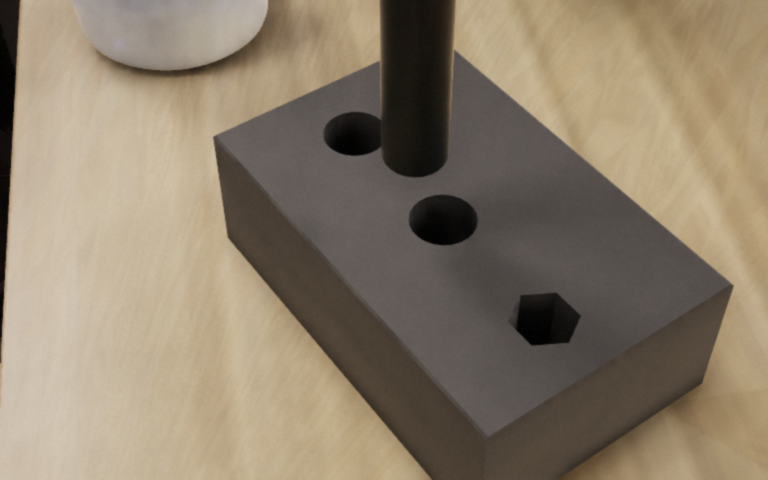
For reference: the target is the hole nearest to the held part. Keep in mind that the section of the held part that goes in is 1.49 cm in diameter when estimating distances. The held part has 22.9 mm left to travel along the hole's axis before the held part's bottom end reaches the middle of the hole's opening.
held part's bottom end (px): (414, 154)
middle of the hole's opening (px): (443, 219)
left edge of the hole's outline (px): (408, 218)
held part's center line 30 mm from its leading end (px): (416, 51)
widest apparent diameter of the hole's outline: 70 px
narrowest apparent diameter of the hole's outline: 50 px
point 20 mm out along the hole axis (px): (446, 158)
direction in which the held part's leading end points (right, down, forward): [0.01, 0.64, 0.77]
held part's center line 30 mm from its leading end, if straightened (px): (417, 47)
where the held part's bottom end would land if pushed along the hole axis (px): (413, 224)
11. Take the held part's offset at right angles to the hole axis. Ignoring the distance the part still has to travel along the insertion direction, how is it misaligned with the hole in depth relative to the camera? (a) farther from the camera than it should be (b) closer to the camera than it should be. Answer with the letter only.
b
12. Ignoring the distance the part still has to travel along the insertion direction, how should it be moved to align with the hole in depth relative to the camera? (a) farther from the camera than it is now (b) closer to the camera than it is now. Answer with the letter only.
a
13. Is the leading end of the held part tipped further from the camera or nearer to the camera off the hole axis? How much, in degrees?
further, 3 deg
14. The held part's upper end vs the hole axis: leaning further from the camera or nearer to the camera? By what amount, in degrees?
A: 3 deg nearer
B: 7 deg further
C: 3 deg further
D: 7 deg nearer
A
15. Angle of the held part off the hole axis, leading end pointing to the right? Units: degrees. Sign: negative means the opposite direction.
0
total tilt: 3 deg
